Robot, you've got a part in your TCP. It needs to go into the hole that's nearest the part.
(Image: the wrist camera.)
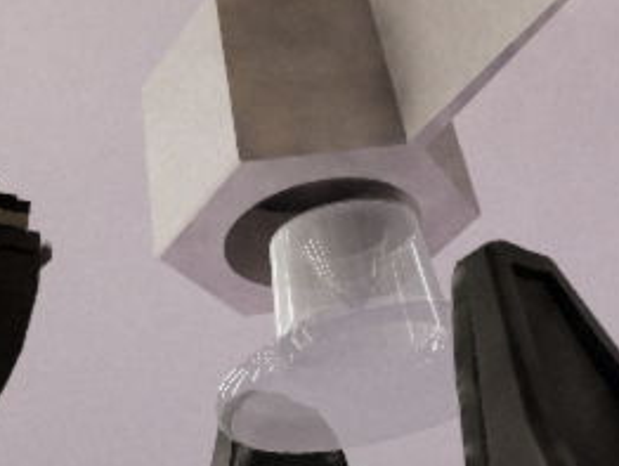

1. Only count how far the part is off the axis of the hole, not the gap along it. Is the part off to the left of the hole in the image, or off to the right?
It's off to the right.

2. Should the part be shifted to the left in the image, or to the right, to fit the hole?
It should be shifted to the left.

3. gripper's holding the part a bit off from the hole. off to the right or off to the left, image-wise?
to the right

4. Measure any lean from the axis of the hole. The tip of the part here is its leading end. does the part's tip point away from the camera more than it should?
no

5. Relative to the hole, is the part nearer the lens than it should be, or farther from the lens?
Nearer

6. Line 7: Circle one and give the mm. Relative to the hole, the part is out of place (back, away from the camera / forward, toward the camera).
Forward, toward the camera, 4 mm

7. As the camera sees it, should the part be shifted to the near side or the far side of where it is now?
the far side
